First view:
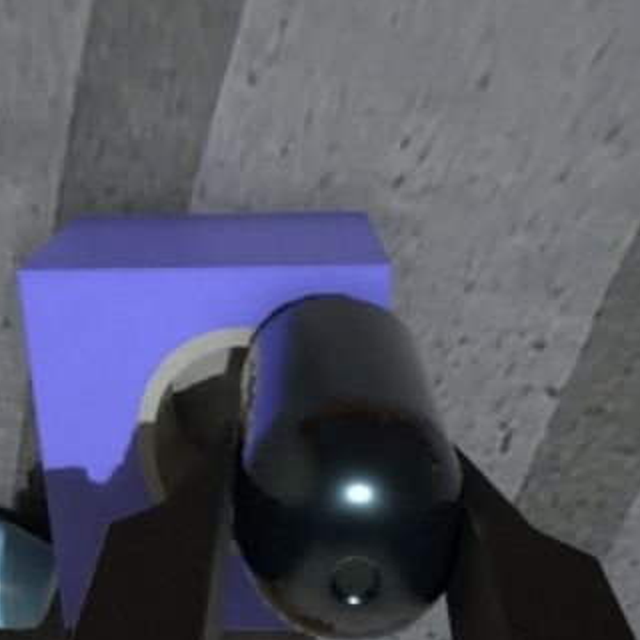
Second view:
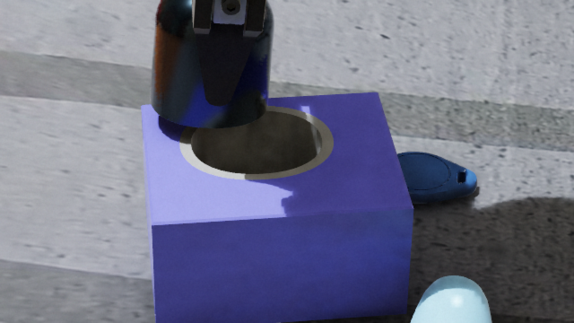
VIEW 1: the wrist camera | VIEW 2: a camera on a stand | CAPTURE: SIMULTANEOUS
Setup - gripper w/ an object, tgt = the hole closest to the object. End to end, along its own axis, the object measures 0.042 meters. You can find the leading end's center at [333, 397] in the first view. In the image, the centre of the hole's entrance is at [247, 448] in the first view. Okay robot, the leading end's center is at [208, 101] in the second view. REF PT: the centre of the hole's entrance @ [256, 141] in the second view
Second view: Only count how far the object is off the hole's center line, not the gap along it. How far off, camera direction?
14 mm too far from the camera.
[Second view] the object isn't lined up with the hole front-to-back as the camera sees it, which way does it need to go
forward, toward the camera
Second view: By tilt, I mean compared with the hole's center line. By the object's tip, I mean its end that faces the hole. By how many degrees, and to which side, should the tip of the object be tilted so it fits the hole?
5° to the right
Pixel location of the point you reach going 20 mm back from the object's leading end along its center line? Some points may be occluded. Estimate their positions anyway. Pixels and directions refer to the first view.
[342, 469]
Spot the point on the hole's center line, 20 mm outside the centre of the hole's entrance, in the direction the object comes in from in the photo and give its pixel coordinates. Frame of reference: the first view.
[242, 514]
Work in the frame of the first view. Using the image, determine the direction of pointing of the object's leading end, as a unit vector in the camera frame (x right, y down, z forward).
[0.05, -0.41, 0.91]
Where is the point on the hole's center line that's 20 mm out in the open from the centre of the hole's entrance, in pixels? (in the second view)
[256, 87]
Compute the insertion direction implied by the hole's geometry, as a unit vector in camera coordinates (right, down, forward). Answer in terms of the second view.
[-0.01, 0.82, 0.57]
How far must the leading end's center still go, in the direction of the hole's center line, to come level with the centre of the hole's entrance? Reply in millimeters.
6 mm
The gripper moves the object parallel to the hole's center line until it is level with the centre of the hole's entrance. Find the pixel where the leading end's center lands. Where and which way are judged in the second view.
[209, 117]
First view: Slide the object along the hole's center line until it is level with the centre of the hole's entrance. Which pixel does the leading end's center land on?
[331, 381]
